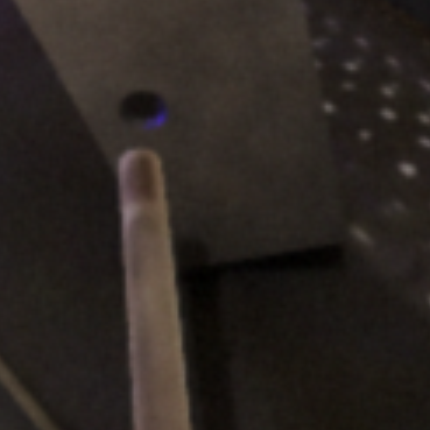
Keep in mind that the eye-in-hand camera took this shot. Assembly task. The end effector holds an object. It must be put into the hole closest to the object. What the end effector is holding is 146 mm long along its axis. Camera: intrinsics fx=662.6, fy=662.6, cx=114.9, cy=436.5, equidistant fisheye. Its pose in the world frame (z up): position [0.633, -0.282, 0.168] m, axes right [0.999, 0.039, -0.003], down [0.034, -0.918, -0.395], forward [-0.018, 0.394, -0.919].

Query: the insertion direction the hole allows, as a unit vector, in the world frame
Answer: [-0.01, 1.00, 0.00]

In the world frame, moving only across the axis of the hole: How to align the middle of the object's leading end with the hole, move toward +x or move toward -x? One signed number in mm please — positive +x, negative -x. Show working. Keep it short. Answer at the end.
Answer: Move to the right ≈ 0.7 mm, along [1.00, 0.01, 0.02]
Move further from the camera ≈ 0.0 mm, along [0.02, 0.00, -1.00]
x: 0.7 × 1.0 + 0.0 × 0.02 = 0.7 mm
Answer: +0.7

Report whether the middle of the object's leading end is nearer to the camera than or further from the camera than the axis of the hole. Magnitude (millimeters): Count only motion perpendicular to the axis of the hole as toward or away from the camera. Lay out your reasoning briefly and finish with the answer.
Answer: Leading end at (139, 163), hole at (143, 110)
Gap along the axis ≈ 16.8 mm
Pushed straight in, it lands at (139, 110)
Its miss has a component of 0.1 px further from the camera
Scale that way ≈ 3.61 px/mm
Offset = 0.1 / 3.61 = 0.0 mm
Answer: 0.0 mm

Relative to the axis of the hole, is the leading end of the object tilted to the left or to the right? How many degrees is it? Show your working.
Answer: Leading end at (139, 163)
50 mm back along its center line: (159, 393)
If it were straight, that would be at (136, 394)
The difference has a component of 22.9 px to the right
At about 6.62 px/mm, that's 22.9 / 6.62 = 3.5 mm
Its tail end leans asin(3.5 / 50) = 4° that way, so its leading end points to the left
Answer: Left, 4°

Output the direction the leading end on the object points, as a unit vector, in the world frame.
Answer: [-0.08, 1.00, -0.01]

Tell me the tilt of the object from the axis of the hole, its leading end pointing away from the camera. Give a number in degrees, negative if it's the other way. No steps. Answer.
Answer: 0
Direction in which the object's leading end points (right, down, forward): [-0.04, -0.91, 0.40]
